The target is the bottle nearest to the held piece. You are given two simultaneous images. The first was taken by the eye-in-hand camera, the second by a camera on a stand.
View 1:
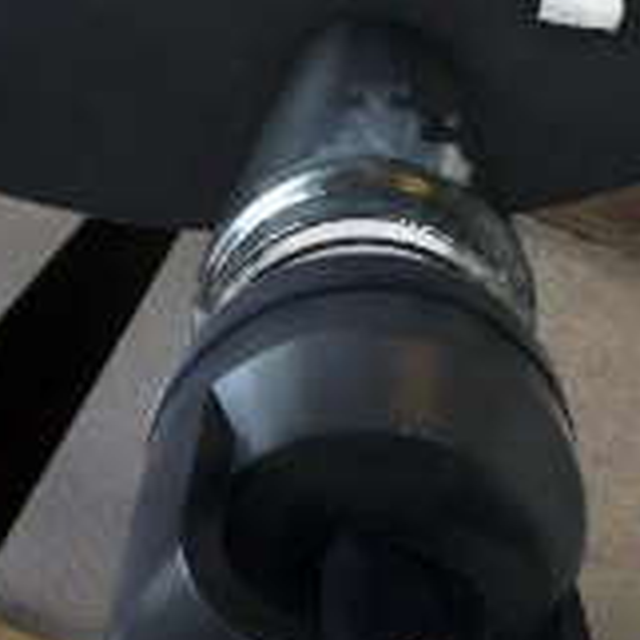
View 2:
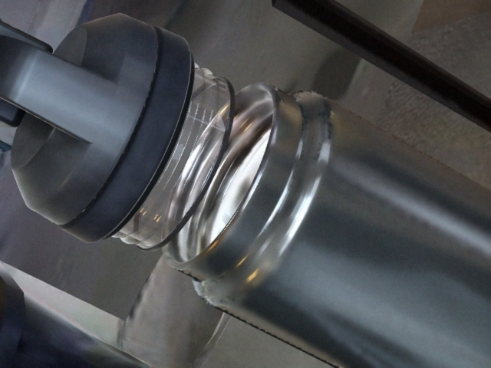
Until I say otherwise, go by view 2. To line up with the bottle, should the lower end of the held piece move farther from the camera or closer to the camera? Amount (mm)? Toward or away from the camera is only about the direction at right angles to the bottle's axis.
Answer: farther, 2.1 mm

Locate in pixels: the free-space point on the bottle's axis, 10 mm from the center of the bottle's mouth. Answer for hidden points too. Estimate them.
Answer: (194, 161)

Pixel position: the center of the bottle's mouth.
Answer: (217, 173)

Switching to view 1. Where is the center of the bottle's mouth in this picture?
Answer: (362, 364)

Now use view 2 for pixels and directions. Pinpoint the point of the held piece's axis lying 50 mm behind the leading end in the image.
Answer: (62, 104)

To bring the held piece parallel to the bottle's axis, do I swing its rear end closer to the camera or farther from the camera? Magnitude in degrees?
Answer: closer, 1.6°

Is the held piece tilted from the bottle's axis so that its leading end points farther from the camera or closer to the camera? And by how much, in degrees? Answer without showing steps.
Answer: closer, 1.6°

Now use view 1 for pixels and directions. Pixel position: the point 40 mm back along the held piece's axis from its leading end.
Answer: (362, 515)

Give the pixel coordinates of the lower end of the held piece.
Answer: (360, 382)

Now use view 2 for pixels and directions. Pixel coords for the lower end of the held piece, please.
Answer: (186, 165)

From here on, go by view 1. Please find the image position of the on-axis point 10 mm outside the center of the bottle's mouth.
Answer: (361, 389)

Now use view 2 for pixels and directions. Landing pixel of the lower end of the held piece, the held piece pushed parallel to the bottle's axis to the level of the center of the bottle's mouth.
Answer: (215, 181)

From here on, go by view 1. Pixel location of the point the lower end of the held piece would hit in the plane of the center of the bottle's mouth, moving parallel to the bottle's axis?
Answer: (362, 351)

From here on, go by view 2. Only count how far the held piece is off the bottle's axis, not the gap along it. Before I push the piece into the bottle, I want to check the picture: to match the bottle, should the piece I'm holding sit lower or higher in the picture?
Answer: higher

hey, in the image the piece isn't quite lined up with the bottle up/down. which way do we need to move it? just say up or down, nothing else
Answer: up

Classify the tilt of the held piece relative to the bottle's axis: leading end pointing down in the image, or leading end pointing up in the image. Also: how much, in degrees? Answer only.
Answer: up, 1.3°

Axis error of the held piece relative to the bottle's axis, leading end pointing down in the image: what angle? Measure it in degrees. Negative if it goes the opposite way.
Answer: -1.3

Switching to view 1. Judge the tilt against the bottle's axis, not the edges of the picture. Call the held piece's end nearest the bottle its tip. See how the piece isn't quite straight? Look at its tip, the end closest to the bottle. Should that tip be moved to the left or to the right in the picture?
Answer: Right

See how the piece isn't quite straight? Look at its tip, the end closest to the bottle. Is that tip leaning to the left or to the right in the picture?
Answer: Left
